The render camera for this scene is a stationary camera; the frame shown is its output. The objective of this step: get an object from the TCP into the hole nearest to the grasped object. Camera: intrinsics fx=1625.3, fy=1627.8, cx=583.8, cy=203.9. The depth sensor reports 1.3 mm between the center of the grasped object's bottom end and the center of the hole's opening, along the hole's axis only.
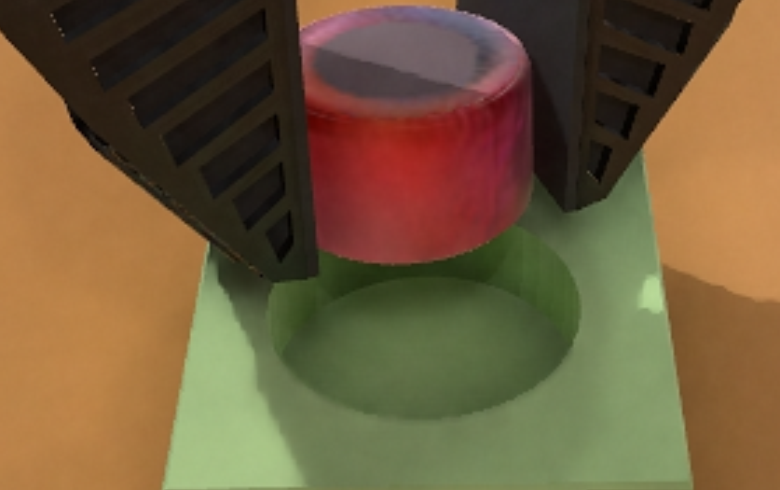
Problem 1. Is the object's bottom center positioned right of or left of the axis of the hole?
left

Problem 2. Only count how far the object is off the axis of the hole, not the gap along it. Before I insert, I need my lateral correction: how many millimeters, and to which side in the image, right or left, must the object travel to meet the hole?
1.6 mm, right

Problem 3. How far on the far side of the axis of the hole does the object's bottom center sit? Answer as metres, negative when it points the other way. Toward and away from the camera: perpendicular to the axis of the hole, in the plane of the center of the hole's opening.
0.0138

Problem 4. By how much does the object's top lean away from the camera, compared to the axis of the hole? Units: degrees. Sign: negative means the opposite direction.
6

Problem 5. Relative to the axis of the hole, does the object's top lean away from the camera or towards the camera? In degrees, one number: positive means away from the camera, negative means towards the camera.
6
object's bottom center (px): (404, 198)
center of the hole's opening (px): (425, 305)
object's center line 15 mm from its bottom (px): (396, 58)
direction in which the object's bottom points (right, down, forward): [-0.01, 0.84, 0.54]
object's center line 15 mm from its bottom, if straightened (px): (400, 68)
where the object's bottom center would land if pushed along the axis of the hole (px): (404, 209)
